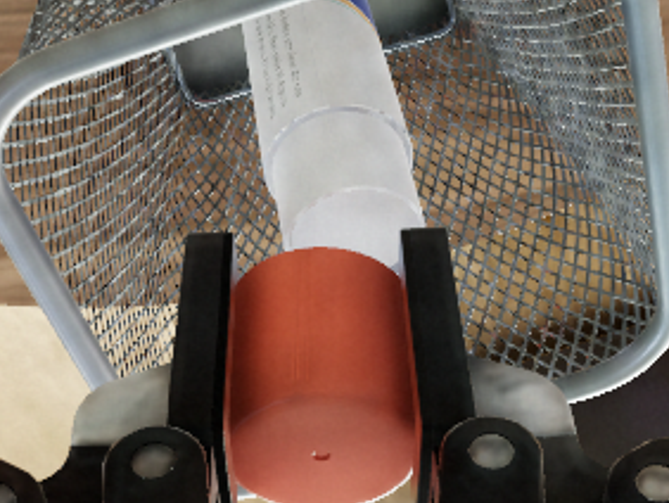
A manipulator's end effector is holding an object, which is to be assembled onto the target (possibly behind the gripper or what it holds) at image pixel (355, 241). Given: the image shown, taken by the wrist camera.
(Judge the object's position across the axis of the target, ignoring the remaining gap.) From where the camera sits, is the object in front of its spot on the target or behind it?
in front
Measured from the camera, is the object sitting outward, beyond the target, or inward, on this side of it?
Inward
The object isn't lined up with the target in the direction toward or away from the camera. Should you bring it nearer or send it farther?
Farther
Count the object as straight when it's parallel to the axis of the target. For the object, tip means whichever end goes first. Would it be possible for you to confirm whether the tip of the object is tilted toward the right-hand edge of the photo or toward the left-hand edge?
It is tilted toward the right-hand edge.
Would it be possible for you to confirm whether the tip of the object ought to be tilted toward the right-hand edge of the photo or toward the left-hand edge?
It ought to be tilted toward the left-hand edge.
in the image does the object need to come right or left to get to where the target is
right
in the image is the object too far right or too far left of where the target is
too far left
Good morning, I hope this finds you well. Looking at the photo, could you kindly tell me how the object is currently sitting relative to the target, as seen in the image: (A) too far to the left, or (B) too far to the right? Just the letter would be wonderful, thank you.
A
